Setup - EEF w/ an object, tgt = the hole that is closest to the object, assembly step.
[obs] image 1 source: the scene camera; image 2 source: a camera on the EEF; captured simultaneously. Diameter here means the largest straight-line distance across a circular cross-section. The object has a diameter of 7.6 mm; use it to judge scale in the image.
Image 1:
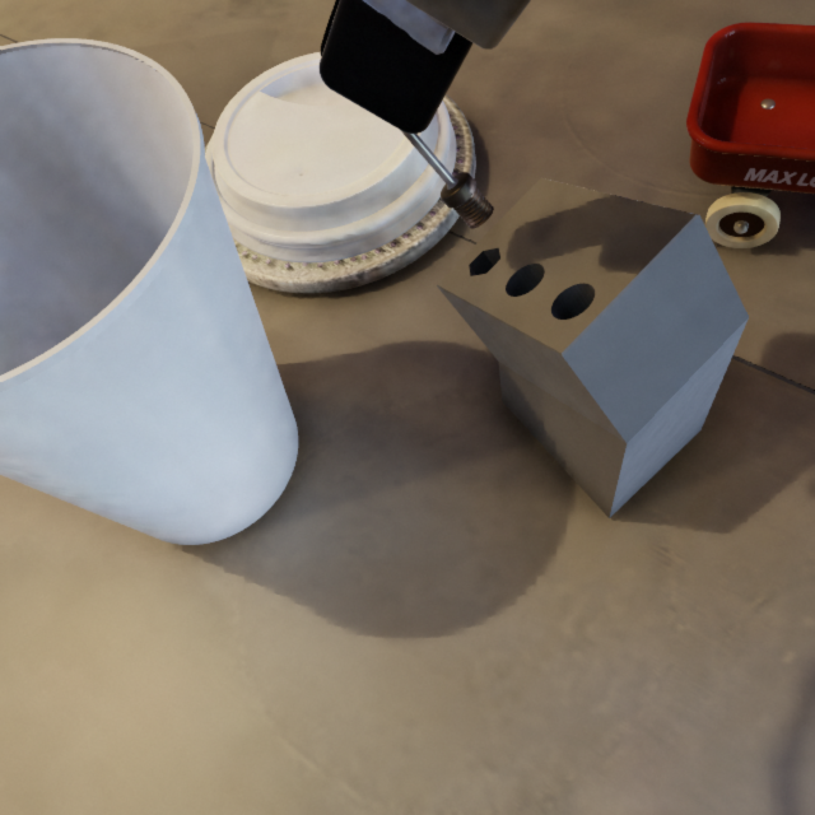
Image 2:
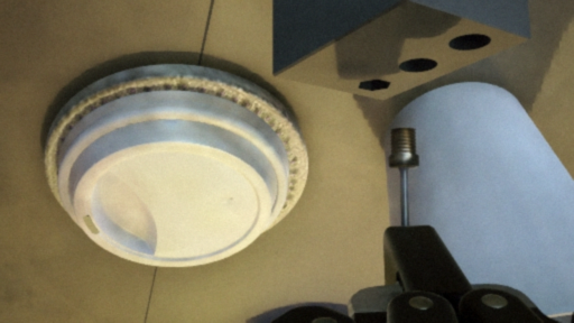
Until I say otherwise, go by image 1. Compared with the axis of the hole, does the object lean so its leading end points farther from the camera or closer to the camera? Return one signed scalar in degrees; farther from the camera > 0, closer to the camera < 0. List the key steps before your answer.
Leading end at [481, 217]
20 mm back along its center line: [420, 146]
If it were straight, that would be at [428, 142]
The difference has a component of 2.6 px farther from the camera
At about 1.89 px/mm, that's 2.6 / 1.89 = 1.4 mm
Its back end leans asin(1.4 / 20) = 4° that way, so its leading end points closer to the camera
Answer: -4
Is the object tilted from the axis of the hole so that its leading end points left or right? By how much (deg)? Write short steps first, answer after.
Leading end at [481, 217]
20 mm back along its center line: [420, 146]
If it were straight, that would be at [428, 142]
The difference has a component of 8.0 px left
At about 5.2 px/mm, that's 8.0 / 5.2 = 1.5 mm
Its back end leans asin(1.5 / 20) = 4° that way, so its leading end points right
Answer: Right, 4°
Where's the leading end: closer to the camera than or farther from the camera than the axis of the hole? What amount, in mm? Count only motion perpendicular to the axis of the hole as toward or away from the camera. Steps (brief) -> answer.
Image 1: leading end at [481, 217], hole at [524, 279]
Image 2: leading end at [403, 130], hole at [418, 65]
Let g be the gap along the axis, d the offset away from image 1's camera, and s the offset to the right in image 1
s ≈ 0.2 mm
In image 1 it looks 16.2 mm out along the axis: 0.84 g + 0.55 d = 16.2
In image 2 it looks -4.5 mm across the axis (right is positive): -0.88 d - 0.48 s = -4.5
Solving: g = 16.0 mm, d = 5.0 mm
Answer: Farther, 5.0 mm
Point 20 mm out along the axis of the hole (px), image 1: [476, 213]
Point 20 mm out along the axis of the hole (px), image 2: [421, 141]
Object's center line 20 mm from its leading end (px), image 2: [404, 209]
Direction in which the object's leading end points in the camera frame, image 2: [0.00, -0.99, 0.13]
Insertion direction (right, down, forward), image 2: [0.00, -0.97, 0.23]
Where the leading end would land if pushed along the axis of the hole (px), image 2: [400, 69]
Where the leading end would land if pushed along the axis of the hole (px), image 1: [518, 269]
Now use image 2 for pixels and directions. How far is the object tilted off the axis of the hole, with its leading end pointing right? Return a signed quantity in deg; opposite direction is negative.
1
